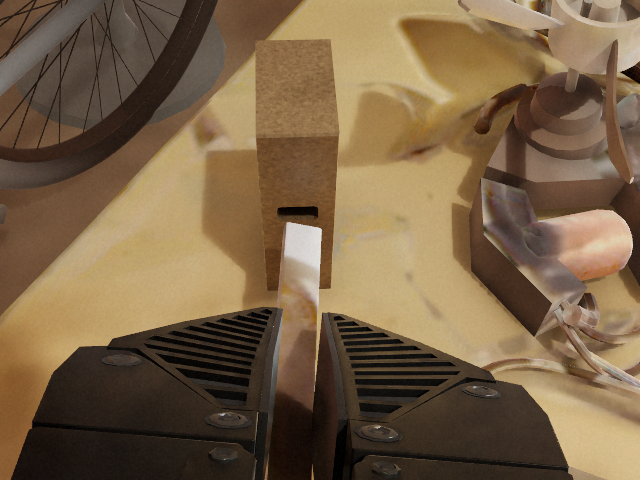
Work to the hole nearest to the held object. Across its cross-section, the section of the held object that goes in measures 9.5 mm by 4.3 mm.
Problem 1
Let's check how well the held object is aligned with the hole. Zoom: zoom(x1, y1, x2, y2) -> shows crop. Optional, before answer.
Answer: zoom(180, 160, 360, 340)
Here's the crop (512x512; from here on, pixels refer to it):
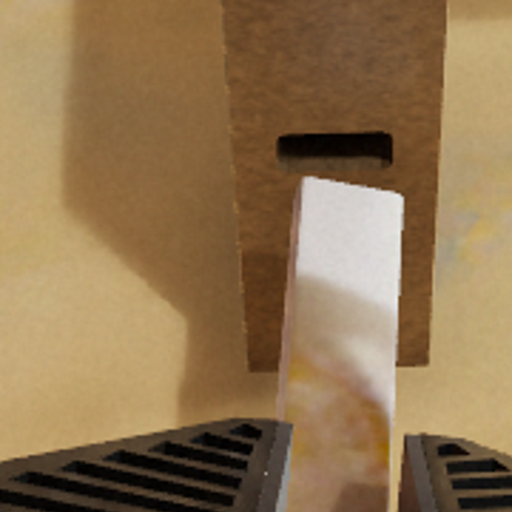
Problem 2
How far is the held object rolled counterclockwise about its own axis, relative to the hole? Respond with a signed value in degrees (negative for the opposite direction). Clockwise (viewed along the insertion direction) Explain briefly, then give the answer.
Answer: Across its leading end, its midline runs from [296, 190] to [399, 208]
Matched to the hole, that would run from [295, 197] to [400, 201]
So it's rolled about 13° clockwise
Answer: -13
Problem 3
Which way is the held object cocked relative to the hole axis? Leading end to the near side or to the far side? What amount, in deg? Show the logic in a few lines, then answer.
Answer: Leading end at [348, 199]
30 mm back along its center line: [331, 490]
If it were straight, that would be at [362, 494]
The difference has a component of 4.4 px to the near side
At about 6.19 px/mm, that's 4.4 / 6.19 = 0.7 mm
Its back end leans asin(0.7 / 30) = 1° that way, so its leading end points to the far side
Answer: far side, 1°
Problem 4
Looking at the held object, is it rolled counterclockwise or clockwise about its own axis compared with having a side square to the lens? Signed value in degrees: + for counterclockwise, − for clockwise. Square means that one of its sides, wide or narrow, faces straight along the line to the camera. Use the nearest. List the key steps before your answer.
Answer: Across its leading end, its midline runs from [296, 190] to [399, 208]
Square to the camera, that would run from [295, 196] to [400, 202]
So it's rolled about 10° clockwise
Answer: -10
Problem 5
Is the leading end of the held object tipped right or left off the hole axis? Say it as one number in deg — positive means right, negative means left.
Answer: 5
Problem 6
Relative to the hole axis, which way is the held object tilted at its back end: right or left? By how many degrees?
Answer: left, 5°
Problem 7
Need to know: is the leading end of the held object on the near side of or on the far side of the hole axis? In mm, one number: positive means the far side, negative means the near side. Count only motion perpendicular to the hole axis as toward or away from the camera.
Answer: -2.2
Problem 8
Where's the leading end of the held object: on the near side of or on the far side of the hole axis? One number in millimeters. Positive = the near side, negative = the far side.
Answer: 2.2
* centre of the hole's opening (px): [334, 152]
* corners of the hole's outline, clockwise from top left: [274, 134], [393, 131], [392, 169], [276, 173]
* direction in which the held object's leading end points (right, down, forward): [0.03, -0.79, 0.62]
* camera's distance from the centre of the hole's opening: 19.4 cm
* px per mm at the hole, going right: 10.9
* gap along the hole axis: 7.2 mm
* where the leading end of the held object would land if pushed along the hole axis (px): [345, 136]
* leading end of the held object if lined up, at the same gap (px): [337, 214]
